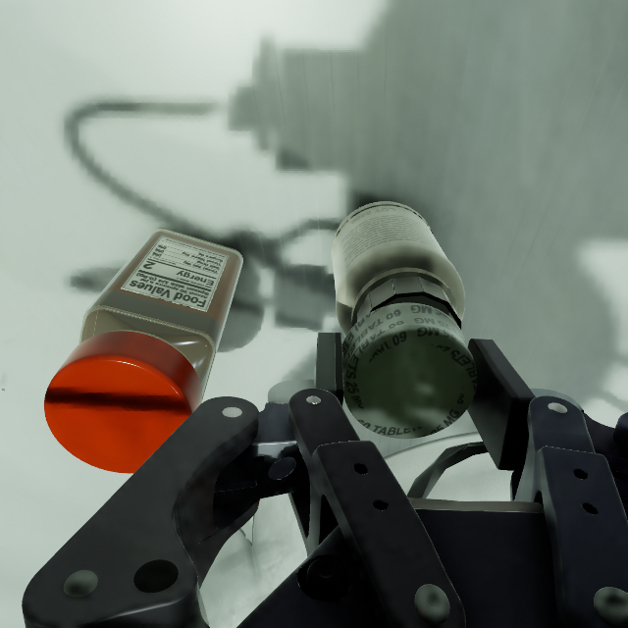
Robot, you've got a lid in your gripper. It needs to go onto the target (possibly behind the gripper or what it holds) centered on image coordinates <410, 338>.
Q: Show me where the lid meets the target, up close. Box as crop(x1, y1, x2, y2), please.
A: crop(260, 260, 460, 460)
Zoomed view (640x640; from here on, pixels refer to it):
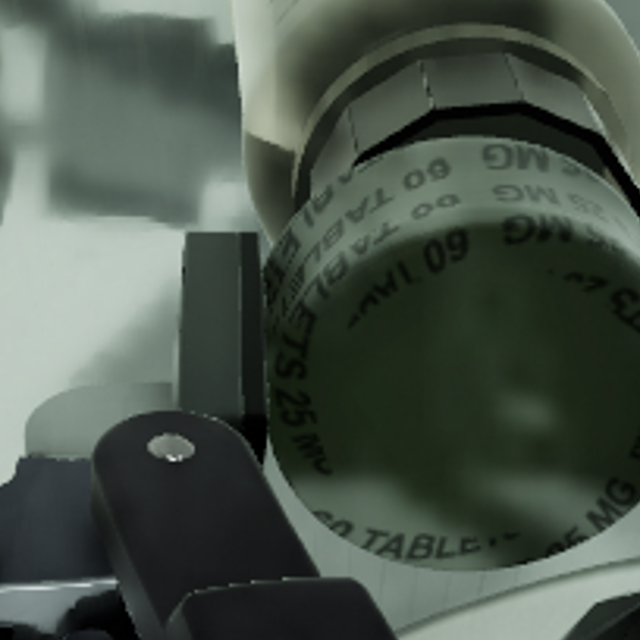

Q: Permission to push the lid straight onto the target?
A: No. Move the lid 4.3 mm right. Then push it straight on.
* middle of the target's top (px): x=481, y=249
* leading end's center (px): x=457, y=318
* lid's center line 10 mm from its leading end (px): x=472, y=376
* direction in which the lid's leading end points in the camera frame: [0.00, -0.46, 0.89]
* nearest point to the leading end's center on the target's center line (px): x=499, y=303
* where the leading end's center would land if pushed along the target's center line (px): x=441, y=264
